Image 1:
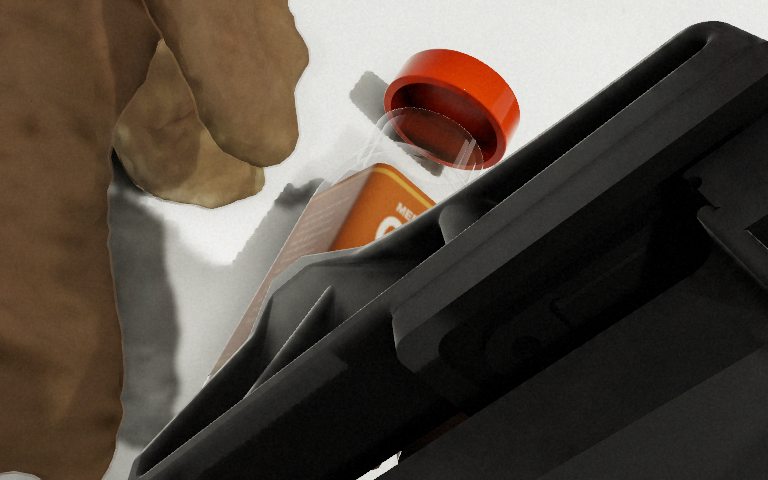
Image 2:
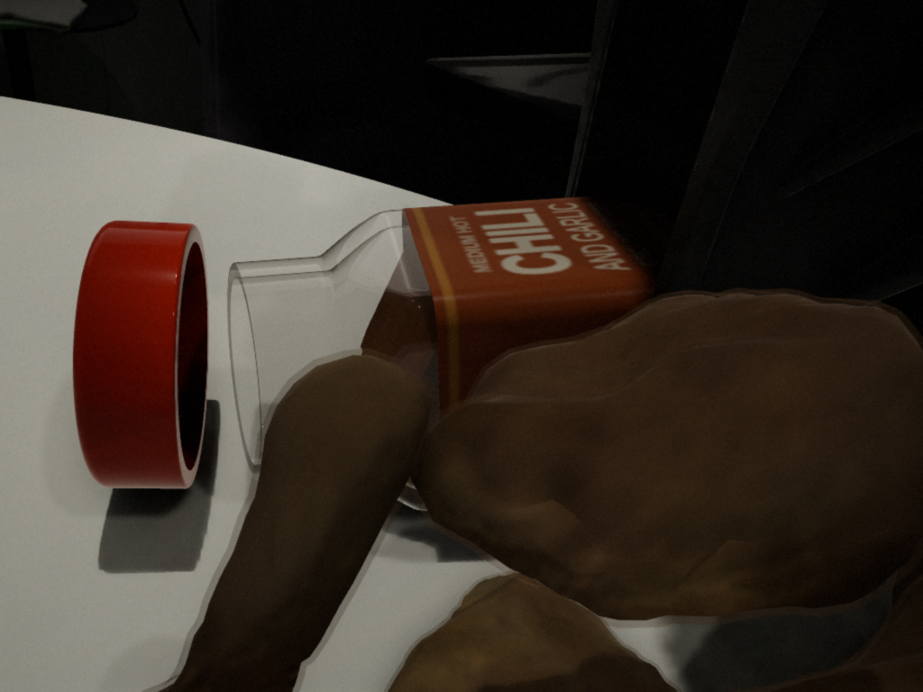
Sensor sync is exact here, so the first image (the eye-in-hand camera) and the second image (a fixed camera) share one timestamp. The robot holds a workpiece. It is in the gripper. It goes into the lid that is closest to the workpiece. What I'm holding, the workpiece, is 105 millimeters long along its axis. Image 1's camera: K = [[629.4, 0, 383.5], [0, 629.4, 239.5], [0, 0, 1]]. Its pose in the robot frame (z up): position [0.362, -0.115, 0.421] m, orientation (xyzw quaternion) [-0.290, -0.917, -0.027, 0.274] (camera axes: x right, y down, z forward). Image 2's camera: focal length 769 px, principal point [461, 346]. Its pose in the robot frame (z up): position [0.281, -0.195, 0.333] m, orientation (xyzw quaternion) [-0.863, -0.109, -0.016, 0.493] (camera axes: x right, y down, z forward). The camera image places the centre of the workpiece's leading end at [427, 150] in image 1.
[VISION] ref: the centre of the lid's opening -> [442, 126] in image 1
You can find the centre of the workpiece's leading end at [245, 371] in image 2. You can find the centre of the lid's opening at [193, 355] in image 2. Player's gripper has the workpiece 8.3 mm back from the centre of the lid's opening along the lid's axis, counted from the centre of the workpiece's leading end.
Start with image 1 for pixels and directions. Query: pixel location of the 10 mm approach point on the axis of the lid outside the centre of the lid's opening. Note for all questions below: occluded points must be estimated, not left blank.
[429, 148]
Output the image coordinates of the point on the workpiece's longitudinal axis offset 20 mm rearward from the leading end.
[406, 195]
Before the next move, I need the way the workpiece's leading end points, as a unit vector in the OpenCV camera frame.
[0.38, -0.79, 0.49]
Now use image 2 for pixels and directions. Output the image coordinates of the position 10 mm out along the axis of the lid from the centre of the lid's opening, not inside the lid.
[254, 357]
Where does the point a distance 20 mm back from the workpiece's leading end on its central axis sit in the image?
[359, 359]
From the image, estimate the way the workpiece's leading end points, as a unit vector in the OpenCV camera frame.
[-0.98, 0.10, -0.16]
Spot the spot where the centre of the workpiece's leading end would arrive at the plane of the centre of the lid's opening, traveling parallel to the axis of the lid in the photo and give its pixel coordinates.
[195, 370]
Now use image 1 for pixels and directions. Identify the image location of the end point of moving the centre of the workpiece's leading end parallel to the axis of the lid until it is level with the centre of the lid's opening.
[438, 131]
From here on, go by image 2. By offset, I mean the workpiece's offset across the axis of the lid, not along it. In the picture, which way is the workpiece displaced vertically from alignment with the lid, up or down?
Down
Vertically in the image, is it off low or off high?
Low
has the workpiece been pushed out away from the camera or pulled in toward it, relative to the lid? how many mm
pushed out away from the camera, 3.3 mm
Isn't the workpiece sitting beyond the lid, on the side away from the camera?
Yes
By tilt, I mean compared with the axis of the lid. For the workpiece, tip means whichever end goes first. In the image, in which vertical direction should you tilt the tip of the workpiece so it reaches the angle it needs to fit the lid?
Up
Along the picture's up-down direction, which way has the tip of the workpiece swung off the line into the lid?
Downward
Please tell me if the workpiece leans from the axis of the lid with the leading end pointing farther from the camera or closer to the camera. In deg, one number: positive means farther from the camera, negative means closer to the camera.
3.2
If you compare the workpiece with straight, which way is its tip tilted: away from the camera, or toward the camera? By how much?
Away from the camera, 3.2 degrees
